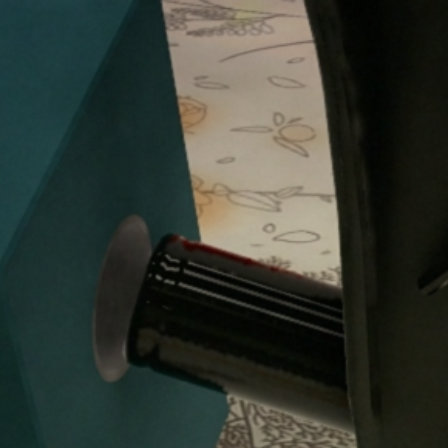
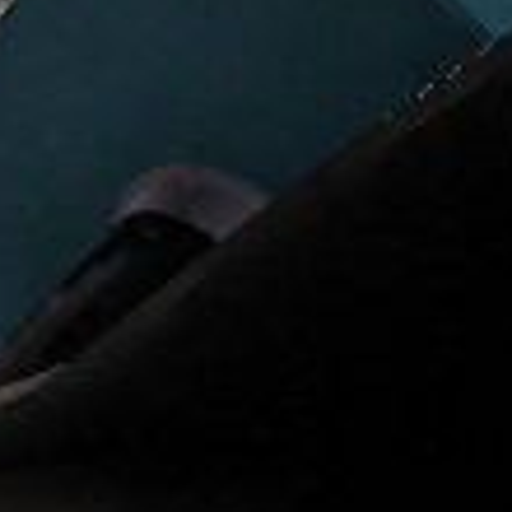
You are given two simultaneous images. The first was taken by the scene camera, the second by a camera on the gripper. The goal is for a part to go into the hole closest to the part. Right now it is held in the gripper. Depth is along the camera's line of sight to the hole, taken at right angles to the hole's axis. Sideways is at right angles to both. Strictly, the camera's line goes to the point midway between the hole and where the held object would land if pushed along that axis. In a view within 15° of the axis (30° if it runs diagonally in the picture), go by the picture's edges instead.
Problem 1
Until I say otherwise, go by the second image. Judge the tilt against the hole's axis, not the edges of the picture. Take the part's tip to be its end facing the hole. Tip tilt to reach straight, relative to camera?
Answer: 15° away from the camera.

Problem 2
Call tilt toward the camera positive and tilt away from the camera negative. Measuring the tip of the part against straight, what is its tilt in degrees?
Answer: +15°

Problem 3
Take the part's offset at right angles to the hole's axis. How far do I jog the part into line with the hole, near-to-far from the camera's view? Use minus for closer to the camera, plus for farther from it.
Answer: +2 mm

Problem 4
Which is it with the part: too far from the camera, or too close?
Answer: Too close to the camera, 2 mm.

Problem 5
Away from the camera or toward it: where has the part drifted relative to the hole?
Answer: Toward it
